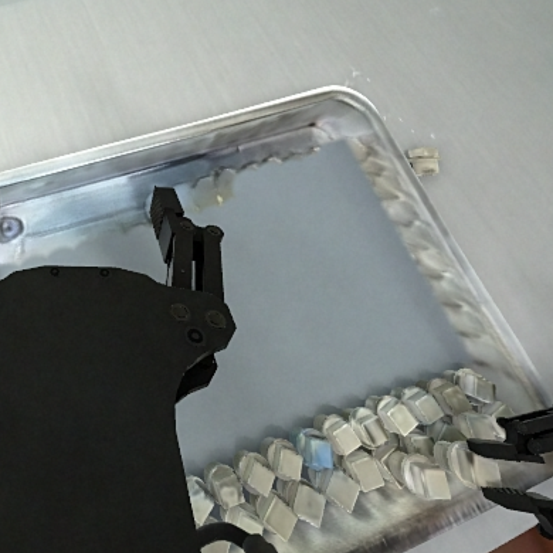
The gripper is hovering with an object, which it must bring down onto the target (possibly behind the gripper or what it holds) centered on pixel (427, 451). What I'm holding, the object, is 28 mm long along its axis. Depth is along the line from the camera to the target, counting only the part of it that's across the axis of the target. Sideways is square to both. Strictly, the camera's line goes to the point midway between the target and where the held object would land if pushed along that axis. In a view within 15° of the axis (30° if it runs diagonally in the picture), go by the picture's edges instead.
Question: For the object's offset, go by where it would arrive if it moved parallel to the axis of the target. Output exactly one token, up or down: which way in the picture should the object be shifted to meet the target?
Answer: down

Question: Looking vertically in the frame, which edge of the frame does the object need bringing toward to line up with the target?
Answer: The bottom edge

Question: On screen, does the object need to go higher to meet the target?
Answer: No

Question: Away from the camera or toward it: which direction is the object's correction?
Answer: Toward the camera.
